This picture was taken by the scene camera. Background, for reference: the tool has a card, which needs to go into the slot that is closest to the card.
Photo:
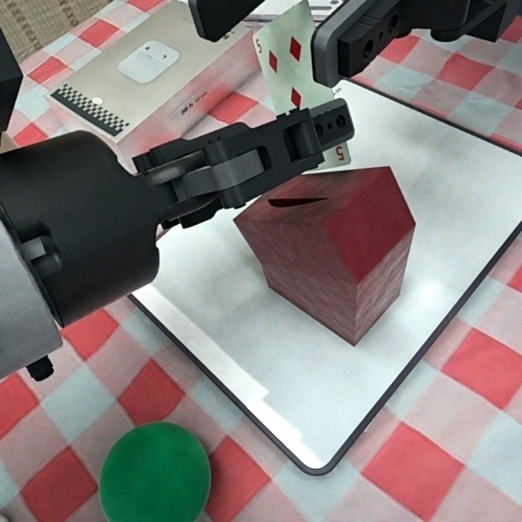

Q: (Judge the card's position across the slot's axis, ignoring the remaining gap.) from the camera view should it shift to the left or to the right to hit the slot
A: to the left
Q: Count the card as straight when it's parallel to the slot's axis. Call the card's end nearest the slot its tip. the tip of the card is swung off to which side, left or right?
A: left
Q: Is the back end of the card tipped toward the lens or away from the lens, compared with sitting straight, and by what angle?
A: Away from the lens, 9.6°
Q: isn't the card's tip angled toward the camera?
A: yes
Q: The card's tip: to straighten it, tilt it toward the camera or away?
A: Away, by 9.6°.
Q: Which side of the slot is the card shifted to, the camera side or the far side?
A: The far side, 15.4 mm.
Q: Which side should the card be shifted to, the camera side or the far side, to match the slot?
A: The camera side, 15.4 mm.
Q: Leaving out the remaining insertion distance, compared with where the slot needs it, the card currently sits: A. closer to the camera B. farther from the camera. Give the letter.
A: B
